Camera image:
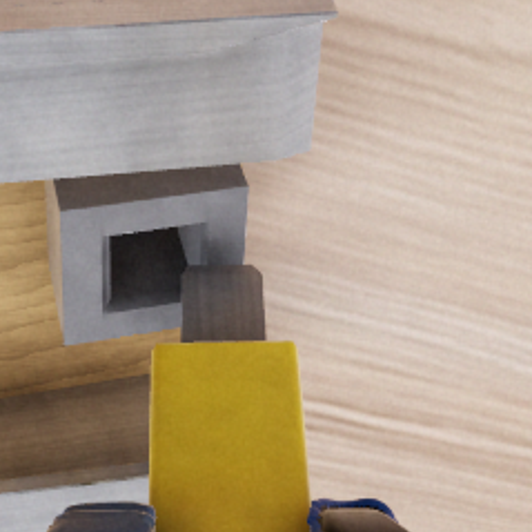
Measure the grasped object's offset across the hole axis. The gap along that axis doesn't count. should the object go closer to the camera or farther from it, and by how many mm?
closer to the camera, 4.3 mm
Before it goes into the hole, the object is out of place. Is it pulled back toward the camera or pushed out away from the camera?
Pushed out
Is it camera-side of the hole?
No.
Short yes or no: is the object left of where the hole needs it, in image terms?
No
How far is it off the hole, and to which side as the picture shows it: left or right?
8.6 mm to the right
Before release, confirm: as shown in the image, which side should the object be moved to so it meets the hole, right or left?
Left
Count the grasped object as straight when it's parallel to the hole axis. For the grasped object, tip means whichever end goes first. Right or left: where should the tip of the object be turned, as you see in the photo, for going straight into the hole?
left
